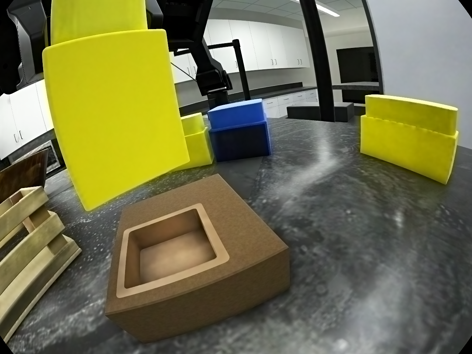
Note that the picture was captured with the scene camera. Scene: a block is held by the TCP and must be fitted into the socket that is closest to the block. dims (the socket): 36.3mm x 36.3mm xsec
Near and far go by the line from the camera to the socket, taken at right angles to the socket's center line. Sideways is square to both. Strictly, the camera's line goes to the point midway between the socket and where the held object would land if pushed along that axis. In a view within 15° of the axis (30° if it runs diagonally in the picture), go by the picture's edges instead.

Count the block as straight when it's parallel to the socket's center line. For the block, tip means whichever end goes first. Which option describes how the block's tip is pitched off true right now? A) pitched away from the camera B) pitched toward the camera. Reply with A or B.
A
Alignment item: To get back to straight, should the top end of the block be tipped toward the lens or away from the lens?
The top end should be tipped 2° away from the lens.
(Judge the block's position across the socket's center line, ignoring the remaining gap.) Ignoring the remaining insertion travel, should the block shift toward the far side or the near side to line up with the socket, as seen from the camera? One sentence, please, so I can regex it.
It should shift toward the far side.
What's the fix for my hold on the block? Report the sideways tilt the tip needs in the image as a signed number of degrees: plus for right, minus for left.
3°
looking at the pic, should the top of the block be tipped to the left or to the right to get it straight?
left
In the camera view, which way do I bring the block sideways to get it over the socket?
To the right
